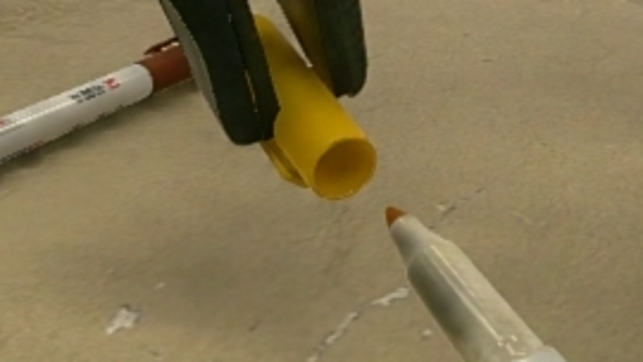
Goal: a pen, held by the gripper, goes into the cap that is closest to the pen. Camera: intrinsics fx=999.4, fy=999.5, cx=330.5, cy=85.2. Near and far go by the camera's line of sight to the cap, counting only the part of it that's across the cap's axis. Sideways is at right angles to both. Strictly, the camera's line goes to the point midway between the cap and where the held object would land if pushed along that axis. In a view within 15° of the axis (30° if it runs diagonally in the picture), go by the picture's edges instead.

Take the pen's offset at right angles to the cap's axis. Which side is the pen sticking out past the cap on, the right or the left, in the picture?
right
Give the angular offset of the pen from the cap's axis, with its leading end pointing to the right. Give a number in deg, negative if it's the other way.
0
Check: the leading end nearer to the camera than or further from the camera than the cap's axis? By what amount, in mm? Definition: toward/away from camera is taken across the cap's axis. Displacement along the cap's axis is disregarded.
2.6 mm further
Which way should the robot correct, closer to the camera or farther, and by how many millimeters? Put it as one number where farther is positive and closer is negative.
-2.6 mm
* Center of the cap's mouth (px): (343, 168)
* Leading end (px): (388, 209)
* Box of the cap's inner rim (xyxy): [313, 140, 373, 196]
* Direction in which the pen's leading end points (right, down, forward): [-0.40, -0.46, 0.79]
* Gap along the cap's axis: 9.2 mm
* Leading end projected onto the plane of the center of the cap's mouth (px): (360, 173)
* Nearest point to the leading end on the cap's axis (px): (371, 204)
